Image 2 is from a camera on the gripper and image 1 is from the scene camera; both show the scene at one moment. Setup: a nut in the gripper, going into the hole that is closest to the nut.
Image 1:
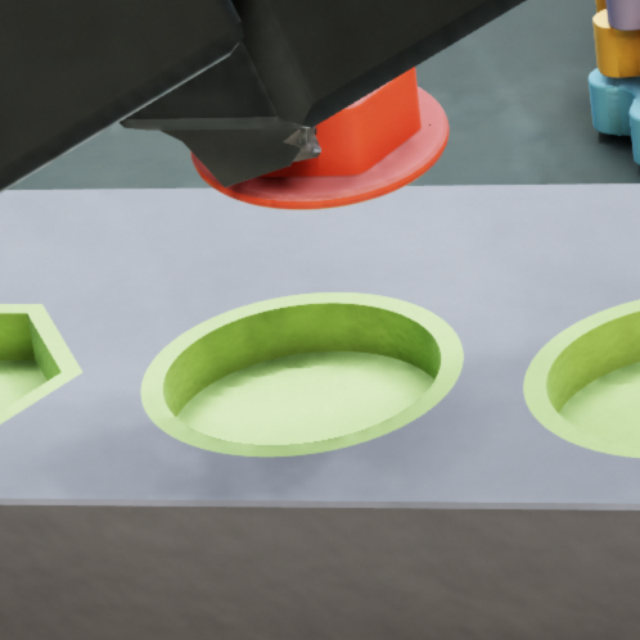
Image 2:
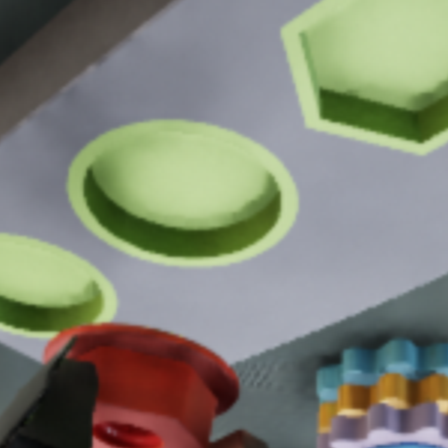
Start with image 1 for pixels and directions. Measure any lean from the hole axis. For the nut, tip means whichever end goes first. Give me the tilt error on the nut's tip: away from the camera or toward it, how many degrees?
Away from the camera, 3.0°

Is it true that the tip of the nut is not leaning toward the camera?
Yes

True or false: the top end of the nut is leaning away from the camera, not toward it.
False

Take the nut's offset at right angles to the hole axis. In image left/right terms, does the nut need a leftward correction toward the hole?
Yes

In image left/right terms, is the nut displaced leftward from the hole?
No

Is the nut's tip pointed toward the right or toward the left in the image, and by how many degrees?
Toward the left, 1.8°

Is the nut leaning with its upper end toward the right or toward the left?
Its upper end is leaning toward the right.
